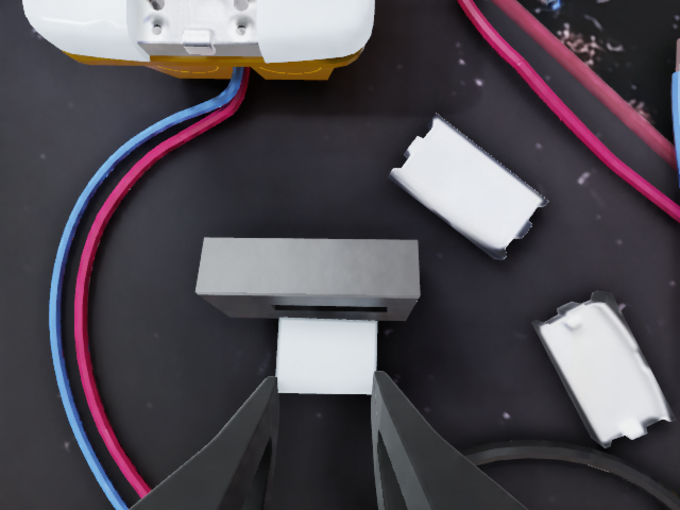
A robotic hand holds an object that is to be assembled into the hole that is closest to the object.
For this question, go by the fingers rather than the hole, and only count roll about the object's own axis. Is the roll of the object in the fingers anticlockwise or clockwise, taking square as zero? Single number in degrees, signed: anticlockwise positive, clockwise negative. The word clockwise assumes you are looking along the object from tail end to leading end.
-5

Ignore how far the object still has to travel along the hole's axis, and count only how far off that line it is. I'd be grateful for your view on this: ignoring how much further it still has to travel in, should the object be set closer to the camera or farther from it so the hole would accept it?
closer

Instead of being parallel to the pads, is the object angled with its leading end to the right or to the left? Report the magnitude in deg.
right, 1°

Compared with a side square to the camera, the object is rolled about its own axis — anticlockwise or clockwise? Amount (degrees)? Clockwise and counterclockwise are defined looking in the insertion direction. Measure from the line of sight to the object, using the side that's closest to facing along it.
clockwise, 5°

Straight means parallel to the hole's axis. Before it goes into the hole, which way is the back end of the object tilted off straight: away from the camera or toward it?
The back end is tilted 13° away from the camera.

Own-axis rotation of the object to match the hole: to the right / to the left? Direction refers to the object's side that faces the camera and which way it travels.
left

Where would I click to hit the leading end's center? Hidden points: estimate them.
(328, 319)

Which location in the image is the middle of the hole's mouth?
(329, 308)

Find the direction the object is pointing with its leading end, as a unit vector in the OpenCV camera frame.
[0.04, -0.99, 0.14]

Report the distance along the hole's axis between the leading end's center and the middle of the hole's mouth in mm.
1.6 mm

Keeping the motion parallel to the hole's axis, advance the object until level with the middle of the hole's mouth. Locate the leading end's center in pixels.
(328, 313)

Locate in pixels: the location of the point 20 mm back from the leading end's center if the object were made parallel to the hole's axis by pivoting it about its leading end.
(325, 394)

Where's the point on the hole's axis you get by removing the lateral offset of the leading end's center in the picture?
(329, 314)
